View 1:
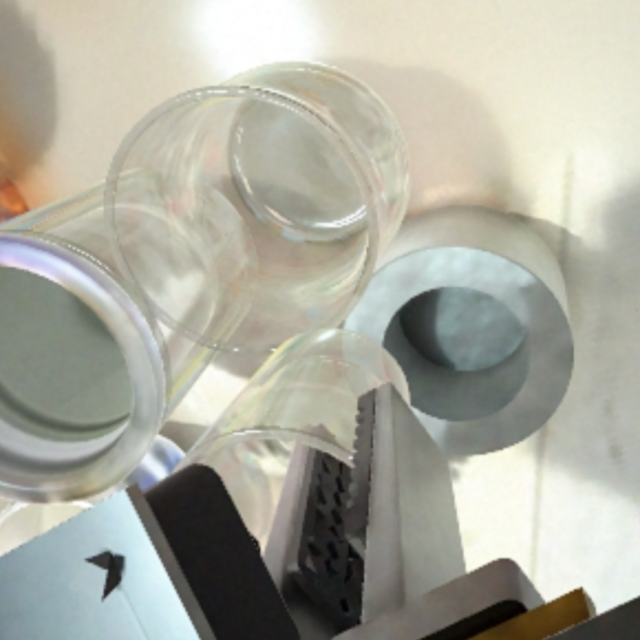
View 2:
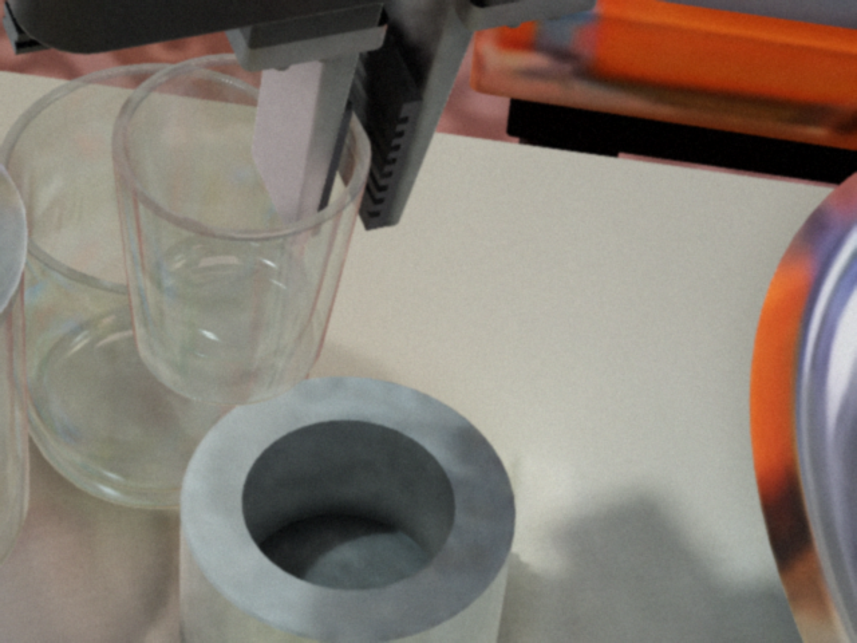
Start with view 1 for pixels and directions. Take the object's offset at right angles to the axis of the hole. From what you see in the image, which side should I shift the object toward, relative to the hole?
The right
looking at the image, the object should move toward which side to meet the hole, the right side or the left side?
the right side
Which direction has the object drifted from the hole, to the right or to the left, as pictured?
It has drifted to the left.
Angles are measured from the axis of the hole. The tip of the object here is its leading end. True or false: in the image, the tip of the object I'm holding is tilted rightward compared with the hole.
False
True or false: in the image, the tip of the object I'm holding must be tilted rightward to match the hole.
True
